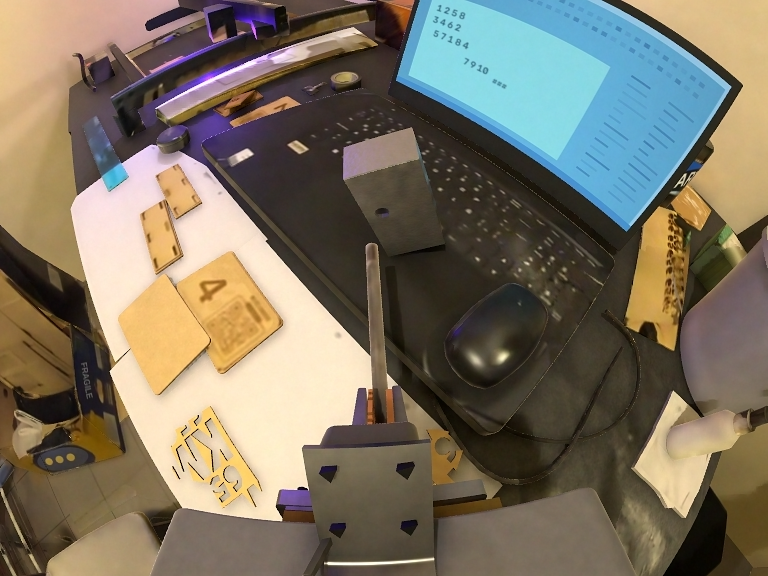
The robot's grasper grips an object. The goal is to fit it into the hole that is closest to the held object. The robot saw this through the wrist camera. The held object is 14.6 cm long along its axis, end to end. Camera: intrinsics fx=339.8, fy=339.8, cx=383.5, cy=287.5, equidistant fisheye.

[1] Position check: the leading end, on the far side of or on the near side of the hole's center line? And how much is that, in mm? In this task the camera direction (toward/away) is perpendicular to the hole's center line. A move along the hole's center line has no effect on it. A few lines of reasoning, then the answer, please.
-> Leading end at (371, 246), hole at (382, 212)
Gap along the axis ≈ 31.0 mm
Pushed straight in, it lands at (369, 211)
Its miss has a component of 2.4 px to the near side
Scale that way ≈ 0.92 px/mm
Offset = 2.4 / 0.92 = 2.6 mm
Final answer: Near side, 2.6 mm
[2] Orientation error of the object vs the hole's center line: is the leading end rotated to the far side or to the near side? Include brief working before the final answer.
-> Leading end at (371, 246)
50 mm back along its center line: (375, 313)
If it were straight, that would be at (376, 317)
The difference has a component of 3.3 px to the near side
At about 0.7 px/mm, that's 3.3 / 0.7 = 4.7 mm
Its back end leans asin(4.7 / 50) = 5° that way, so its leading end points to the far side
Final answer: Far side
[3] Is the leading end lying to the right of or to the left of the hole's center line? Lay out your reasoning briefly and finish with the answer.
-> Leading end at (371, 246), hole at (382, 212)
Gap along the axis ≈ 31.0 mm
Pushed straight in, it lands at (369, 211)
Its miss has a component of 12.4 px left
Scale that way ≈ 1.41 px/mm
Offset = 12.4 / 1.41 = 8.8 mm
Final answer: Left
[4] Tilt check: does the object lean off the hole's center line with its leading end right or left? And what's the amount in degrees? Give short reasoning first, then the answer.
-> Leading end at (371, 246)
50 mm back along its center line: (375, 313)
If it were straight, that would be at (376, 317)
The difference has a component of 0.3 px left
At about 1.73 px/mm, that's 0.3 / 1.73 = 0.2 mm
Its back end leans asin(0.2 / 50) = 0° that way
Final answer: 0°
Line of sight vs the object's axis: 49°
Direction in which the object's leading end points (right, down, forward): [-0.06, -0.83, 0.55]
